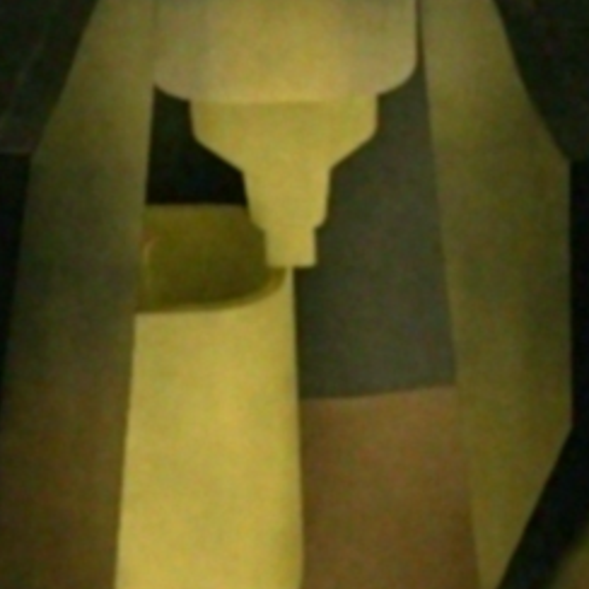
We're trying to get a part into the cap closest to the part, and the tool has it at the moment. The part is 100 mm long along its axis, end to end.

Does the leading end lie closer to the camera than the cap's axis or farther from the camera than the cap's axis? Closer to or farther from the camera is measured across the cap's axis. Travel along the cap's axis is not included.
closer

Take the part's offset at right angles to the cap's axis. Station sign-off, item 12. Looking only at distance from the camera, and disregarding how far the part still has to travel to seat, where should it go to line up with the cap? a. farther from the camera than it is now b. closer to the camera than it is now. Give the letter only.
a

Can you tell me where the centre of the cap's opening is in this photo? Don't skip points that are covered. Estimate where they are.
(166, 256)

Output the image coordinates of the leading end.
(290, 262)

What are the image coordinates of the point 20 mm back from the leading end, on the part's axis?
(283, 81)

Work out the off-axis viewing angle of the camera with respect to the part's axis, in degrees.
51 deg

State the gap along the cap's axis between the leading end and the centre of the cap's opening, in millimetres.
1.3 mm

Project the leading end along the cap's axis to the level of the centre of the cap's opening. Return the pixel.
(291, 273)

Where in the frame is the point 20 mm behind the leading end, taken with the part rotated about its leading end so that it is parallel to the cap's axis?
(281, 83)
